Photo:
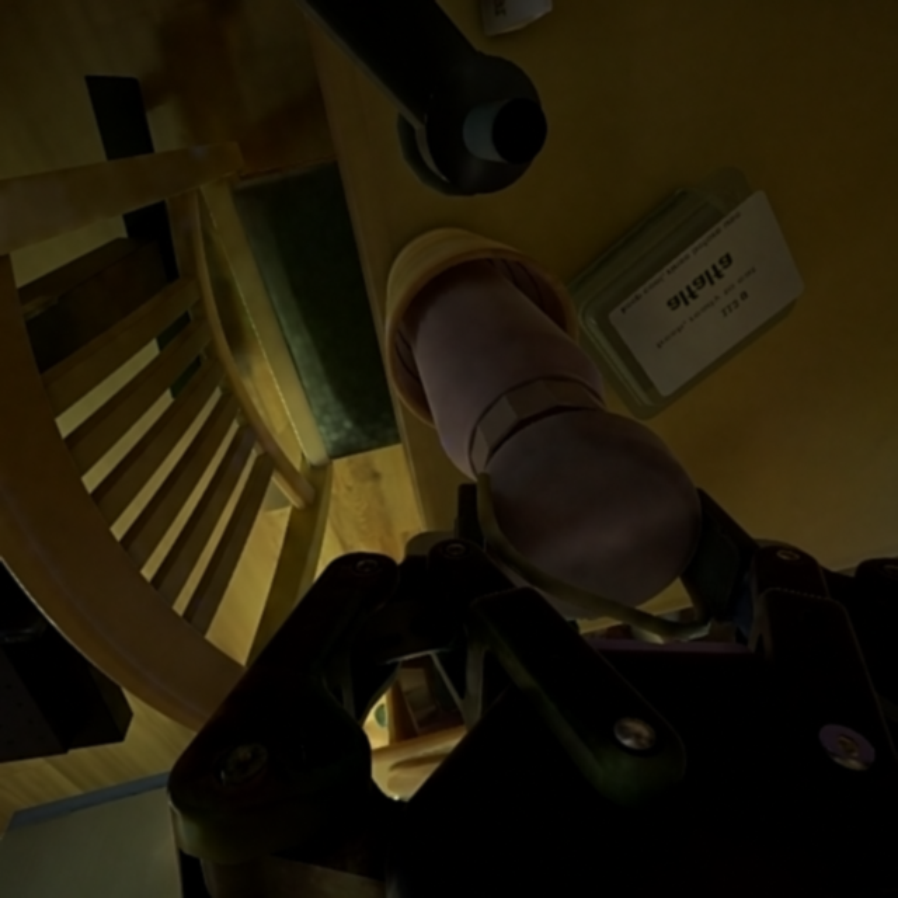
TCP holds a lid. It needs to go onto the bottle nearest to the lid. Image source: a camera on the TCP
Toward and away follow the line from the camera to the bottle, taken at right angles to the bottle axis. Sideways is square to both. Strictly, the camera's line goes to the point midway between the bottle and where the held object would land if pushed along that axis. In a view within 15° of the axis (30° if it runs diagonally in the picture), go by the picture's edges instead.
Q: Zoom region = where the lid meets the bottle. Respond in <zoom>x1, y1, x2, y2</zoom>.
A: <zoom>330, 240, 740, 650</zoom>
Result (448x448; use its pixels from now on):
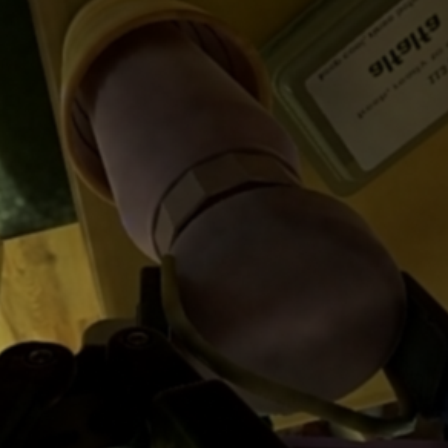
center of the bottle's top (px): (247, 251)
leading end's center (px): (270, 286)
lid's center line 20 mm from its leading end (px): (285, 332)
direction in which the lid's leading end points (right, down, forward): [0.03, -0.46, 0.89]
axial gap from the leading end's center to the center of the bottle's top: 27.3 mm
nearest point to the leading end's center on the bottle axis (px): (280, 304)
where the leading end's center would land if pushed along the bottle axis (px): (237, 234)
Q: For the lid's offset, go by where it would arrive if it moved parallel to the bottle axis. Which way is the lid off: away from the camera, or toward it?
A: toward
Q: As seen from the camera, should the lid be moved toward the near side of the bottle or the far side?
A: far
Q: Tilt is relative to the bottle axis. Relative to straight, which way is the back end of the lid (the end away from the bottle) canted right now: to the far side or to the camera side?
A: Camera side
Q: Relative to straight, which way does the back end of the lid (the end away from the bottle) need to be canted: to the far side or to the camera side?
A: Far side
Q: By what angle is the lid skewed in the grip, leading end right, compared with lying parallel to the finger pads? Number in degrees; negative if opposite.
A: 0
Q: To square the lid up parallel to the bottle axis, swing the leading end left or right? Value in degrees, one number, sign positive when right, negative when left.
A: -8
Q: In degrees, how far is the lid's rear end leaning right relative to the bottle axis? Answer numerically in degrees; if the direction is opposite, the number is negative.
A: -8
